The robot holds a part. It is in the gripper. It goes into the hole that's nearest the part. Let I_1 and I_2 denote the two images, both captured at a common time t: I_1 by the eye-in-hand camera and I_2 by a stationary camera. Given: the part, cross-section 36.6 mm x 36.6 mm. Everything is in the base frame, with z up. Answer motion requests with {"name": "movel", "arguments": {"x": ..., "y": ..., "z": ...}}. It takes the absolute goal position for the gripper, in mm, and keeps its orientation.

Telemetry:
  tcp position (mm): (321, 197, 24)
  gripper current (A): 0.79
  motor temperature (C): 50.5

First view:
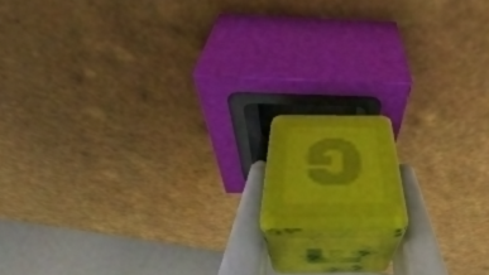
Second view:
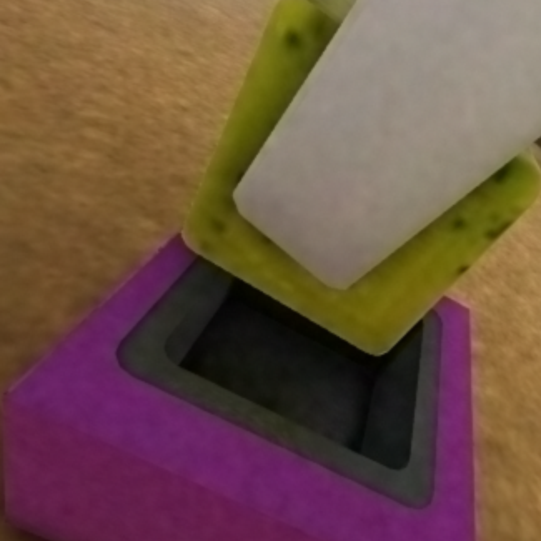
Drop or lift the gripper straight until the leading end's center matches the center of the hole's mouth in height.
{"name": "movel", "arguments": {"x": 321, "y": 197, "z": 16}}
